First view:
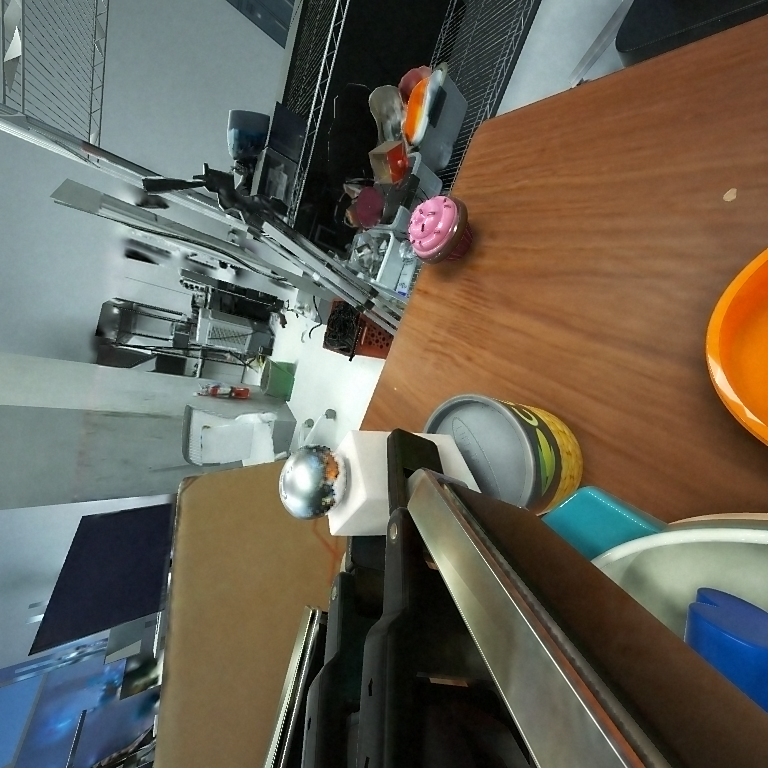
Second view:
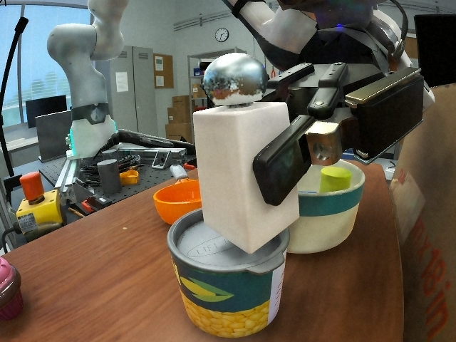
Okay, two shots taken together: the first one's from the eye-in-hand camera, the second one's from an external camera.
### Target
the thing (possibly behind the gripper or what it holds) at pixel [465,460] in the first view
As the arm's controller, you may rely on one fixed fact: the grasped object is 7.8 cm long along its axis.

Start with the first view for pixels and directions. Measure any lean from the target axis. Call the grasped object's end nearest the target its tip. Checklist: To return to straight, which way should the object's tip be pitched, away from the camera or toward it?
The tip should be pitched 3° away from the camera.
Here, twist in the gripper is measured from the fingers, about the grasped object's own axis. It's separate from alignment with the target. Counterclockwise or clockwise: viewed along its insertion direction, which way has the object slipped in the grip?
It has slipped clockwise in the grip.
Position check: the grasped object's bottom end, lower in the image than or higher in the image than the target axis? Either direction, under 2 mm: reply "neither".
Lower
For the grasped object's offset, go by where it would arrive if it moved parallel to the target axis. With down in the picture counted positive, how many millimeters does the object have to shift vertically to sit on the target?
-10.6 mm
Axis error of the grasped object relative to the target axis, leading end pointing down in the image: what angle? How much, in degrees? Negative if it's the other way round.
6
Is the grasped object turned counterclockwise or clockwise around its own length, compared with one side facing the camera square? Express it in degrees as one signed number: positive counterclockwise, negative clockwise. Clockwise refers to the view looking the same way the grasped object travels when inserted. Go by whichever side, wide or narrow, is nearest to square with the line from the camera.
31
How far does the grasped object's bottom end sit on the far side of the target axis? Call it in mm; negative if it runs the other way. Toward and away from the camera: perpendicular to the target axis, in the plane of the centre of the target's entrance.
8.4
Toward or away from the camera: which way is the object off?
Away from the camera
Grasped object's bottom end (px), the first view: (444, 484)
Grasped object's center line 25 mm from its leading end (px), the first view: (404, 483)
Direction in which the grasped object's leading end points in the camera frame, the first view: [0.83, 0.21, 0.52]
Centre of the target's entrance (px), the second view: (228, 229)
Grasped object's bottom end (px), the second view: (251, 222)
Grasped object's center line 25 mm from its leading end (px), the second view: (247, 176)
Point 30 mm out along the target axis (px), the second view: (225, 177)
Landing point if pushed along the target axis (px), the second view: (251, 235)
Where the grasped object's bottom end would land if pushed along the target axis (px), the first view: (455, 483)
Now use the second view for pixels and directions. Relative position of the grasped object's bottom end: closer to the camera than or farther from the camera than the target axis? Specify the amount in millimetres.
5.8 mm closer
